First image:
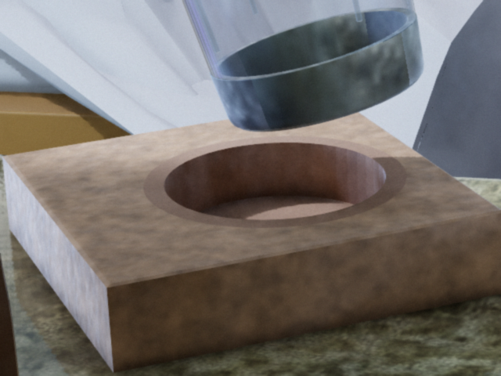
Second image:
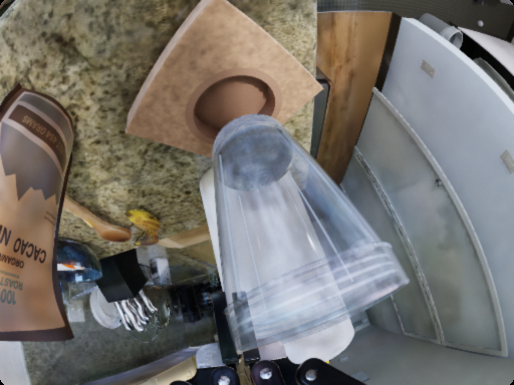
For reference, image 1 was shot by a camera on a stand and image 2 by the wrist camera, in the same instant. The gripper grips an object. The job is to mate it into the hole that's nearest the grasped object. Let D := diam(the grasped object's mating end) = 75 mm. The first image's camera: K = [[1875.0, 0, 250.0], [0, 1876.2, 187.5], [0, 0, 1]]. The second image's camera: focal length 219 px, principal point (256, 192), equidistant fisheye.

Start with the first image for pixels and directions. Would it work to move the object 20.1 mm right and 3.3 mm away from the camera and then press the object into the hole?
No. That move goes the wrong way. Tilt the object's tail end 13.2 deg right and 4.0 deg toward the camera, pivoting on its leading end. Move the object 20.1 mm left and 3.3 mm away from the camera. Then guide it straight in.
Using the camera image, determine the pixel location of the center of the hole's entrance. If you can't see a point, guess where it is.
(274, 179)
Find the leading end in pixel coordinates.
(328, 98)
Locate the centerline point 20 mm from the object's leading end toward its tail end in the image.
(313, 44)
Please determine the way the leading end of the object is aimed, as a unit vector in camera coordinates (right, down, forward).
[0.27, 0.92, 0.27]
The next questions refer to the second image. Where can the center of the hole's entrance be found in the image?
(235, 111)
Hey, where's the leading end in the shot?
(250, 146)
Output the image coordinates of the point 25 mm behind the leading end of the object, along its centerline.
(257, 163)
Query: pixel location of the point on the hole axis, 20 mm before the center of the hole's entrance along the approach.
(240, 125)
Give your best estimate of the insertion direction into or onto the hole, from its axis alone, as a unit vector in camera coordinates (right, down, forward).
[-0.30, -0.84, 0.45]
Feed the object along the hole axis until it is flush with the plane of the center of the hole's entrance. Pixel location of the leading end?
(241, 125)
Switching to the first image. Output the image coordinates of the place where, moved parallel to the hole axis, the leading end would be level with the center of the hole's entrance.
(330, 179)
